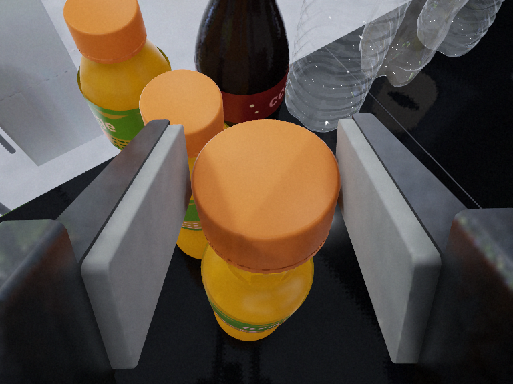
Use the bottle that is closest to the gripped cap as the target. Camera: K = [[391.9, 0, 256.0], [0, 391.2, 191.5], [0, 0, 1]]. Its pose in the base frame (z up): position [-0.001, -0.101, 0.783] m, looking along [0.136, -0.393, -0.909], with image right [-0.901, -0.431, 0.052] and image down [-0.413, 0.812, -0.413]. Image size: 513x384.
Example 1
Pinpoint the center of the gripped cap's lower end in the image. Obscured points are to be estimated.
[266, 212]
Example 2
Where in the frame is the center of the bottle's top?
[264, 237]
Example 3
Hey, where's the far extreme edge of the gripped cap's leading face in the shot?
[278, 161]
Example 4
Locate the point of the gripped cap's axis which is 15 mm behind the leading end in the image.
[265, 179]
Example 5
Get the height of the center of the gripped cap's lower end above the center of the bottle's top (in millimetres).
35 mm
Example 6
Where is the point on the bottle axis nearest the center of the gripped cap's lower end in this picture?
[273, 195]
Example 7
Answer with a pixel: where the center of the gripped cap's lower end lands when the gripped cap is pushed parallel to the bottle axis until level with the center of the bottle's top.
[258, 251]
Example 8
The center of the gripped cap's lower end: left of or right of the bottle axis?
left
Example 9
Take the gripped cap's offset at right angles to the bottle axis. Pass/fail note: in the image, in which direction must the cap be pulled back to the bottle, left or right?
Right
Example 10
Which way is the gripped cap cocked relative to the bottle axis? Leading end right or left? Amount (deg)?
right, 6°
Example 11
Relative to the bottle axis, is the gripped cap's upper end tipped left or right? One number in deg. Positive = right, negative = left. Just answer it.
-6
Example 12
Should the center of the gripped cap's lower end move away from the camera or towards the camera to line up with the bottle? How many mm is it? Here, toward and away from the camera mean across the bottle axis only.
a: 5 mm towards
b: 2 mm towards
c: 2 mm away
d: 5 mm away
d
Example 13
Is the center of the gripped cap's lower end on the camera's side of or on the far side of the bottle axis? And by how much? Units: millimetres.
camera's side, 5 mm
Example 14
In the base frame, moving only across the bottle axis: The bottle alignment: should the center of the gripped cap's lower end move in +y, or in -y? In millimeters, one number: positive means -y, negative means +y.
5
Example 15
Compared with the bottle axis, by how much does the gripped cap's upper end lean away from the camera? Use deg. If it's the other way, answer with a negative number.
7
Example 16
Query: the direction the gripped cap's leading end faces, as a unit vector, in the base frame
[-0.13, 0.09, -0.99]
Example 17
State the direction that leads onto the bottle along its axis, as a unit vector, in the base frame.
[0.00, 0.00, -1.00]
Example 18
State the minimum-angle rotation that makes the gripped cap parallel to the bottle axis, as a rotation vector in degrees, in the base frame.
[-5, -8, 0]
